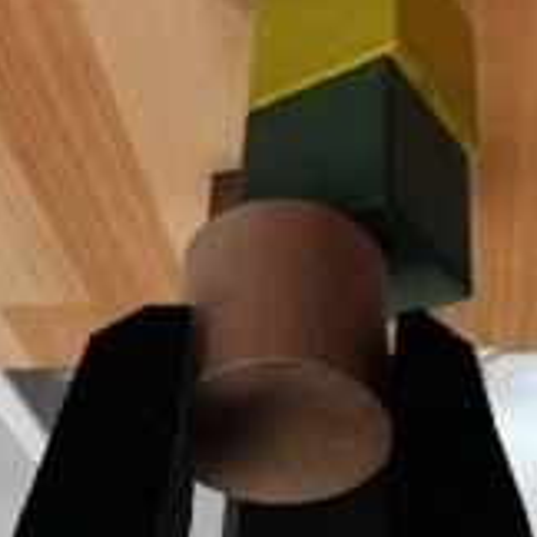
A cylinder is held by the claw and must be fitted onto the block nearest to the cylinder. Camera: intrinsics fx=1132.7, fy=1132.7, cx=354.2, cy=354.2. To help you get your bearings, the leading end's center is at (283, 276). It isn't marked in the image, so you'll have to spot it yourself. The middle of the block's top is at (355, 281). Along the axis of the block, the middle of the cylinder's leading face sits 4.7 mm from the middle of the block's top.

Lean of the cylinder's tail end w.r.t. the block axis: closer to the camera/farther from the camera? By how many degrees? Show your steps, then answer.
If it were straight, the cylinder would be seen about 56° from end-on
It's seen about 44° from end-on
Its tail end leans 56 - 44 = 12° closer to the camera, so its leading end points farther from the camera
Answer: Closer, 12°

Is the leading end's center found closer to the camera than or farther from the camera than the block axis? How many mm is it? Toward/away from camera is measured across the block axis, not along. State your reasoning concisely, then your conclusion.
Leading end at (283, 276), block at (355, 281)
Gap along the axis ≈ 4.7 mm
Pushed straight on, it lands at (285, 249)
Its miss has a component of 29.2 px closer to the camera
Scale that way ≈ 3.96 px/mm
Offset = 29.2 / 3.96 = 7.4 mm
Answer: Closer, 7.4 mm
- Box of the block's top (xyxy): [226, 202, 478, 346]
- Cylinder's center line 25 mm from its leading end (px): (279, 415)
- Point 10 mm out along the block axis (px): (354, 339)
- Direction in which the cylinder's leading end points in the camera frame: [-0.02, -0.74, 0.67]
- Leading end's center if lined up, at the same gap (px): (354, 308)
